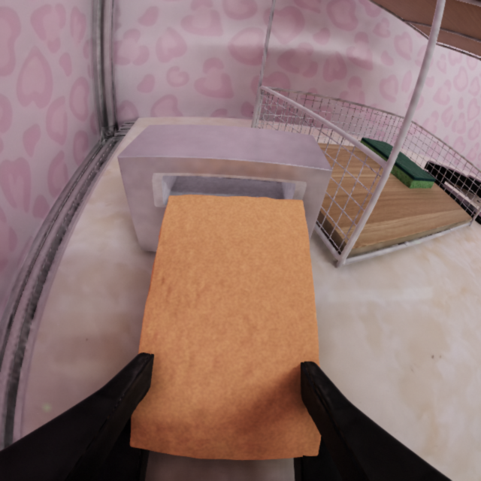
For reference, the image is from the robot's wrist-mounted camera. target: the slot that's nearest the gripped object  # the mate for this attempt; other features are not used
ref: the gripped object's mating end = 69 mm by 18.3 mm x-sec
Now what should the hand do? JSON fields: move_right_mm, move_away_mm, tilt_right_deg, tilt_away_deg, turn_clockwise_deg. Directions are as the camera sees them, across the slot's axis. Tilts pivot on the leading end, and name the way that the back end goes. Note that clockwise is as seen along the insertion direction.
{"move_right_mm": -4.6, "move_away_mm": -2.7, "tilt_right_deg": -2, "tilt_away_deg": -15, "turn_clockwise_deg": 1}
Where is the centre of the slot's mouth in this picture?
x=226, y=193
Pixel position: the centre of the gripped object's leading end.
x=233, y=206
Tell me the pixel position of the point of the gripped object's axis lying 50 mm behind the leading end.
x=228, y=301
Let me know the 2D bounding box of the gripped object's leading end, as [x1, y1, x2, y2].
[165, 192, 302, 220]
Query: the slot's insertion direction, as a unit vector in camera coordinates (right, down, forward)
[0.04, -0.70, 0.71]
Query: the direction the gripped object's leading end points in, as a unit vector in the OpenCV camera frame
[0.03, -0.86, 0.51]
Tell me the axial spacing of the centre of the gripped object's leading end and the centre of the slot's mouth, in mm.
6.6 mm
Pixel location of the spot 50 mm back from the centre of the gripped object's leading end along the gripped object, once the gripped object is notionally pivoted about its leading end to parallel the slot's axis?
x=225, y=287
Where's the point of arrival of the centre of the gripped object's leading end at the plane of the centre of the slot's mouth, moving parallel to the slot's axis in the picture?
x=234, y=199
